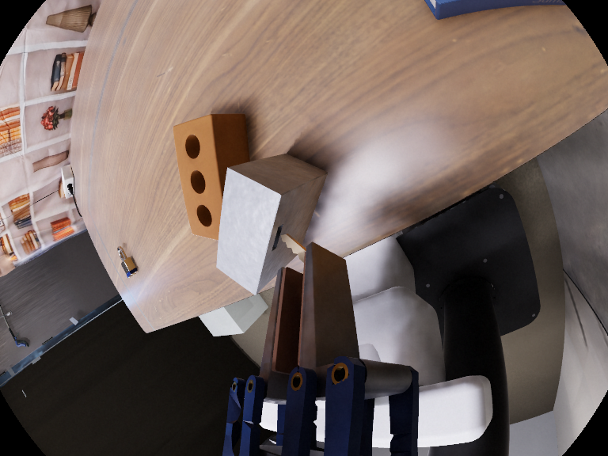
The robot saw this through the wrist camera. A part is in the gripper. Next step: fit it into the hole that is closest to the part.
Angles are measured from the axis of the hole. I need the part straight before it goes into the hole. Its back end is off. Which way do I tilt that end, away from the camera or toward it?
Away from the camera.
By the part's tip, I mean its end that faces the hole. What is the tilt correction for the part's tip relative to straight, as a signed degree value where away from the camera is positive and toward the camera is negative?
-7°
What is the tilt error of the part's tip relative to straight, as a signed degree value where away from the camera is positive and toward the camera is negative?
+7°
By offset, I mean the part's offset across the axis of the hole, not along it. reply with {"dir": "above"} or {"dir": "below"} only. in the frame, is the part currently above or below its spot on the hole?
{"dir": "above"}
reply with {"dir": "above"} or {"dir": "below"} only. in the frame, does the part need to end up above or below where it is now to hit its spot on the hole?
{"dir": "below"}
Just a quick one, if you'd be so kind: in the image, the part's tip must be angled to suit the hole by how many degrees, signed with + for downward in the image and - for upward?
+11°
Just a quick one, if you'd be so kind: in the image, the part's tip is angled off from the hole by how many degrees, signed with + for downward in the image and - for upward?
-11°
